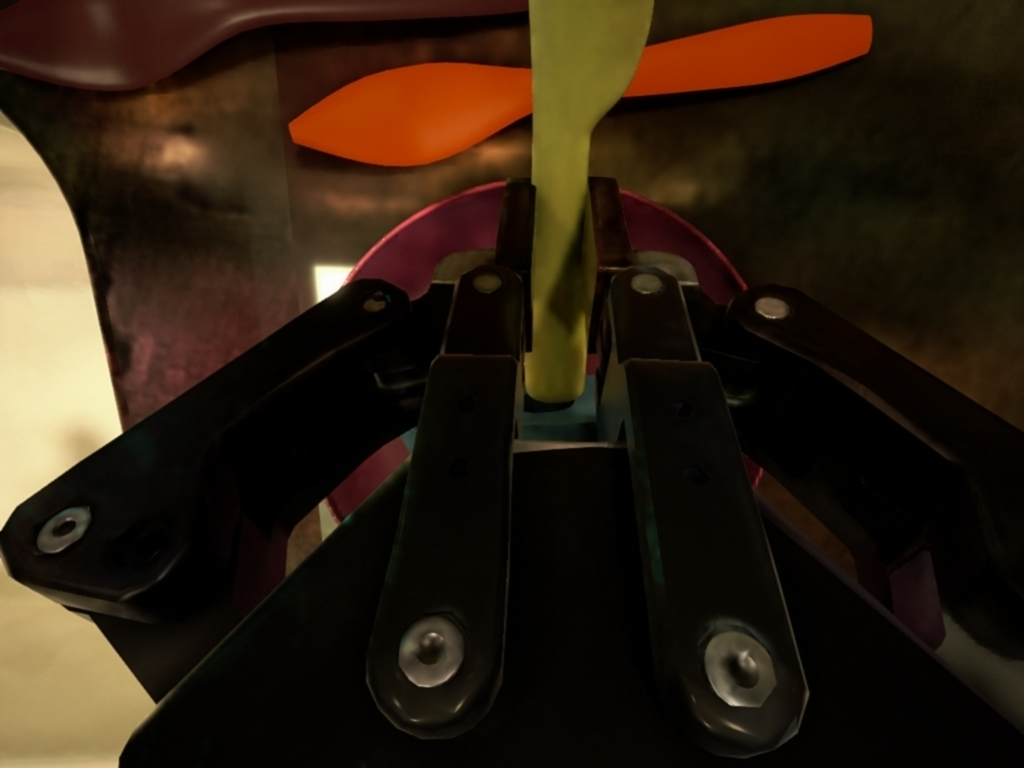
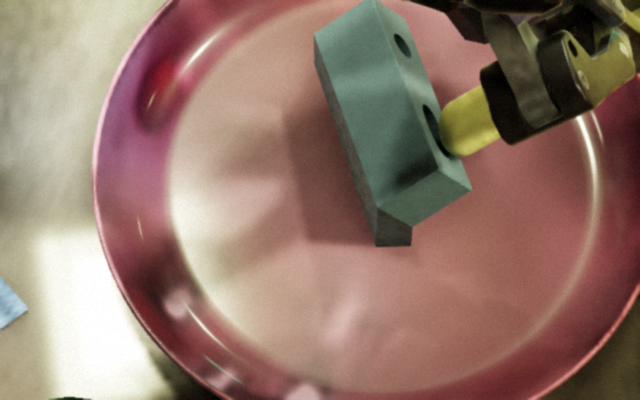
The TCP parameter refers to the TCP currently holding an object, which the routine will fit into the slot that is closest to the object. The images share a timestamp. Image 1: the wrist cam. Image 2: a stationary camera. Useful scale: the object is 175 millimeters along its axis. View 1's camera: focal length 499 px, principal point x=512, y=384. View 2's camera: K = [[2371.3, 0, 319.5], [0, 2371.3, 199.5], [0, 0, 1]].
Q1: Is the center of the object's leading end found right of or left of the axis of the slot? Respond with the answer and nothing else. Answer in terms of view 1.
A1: right
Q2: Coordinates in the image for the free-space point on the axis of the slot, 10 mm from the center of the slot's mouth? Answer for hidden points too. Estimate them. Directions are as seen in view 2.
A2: x=460, y=115
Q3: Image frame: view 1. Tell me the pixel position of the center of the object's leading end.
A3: x=554, y=399
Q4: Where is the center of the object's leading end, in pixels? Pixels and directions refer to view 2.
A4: x=441, y=138
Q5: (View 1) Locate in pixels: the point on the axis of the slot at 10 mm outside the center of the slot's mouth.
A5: x=541, y=383
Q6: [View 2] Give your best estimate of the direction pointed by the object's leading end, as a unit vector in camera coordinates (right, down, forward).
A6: [-0.78, 0.44, 0.46]
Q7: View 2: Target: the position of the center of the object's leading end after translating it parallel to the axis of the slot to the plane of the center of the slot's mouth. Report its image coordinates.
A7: x=439, y=139
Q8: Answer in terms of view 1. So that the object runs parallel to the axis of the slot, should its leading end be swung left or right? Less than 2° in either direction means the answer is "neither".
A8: right
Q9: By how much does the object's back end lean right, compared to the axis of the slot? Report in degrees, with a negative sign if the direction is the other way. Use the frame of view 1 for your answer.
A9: 5
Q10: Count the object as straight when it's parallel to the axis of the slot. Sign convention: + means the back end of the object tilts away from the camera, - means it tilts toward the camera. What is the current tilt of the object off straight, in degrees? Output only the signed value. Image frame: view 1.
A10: -4
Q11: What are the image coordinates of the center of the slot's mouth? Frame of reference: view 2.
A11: x=436, y=130
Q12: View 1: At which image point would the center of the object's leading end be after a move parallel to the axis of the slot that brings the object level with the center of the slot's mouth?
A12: x=554, y=401
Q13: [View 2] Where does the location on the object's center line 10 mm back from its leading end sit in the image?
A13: x=466, y=124
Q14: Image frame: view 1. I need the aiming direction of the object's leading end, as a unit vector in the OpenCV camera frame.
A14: [0.05, 0.61, 0.79]
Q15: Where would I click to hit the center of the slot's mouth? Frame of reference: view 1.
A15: x=544, y=401
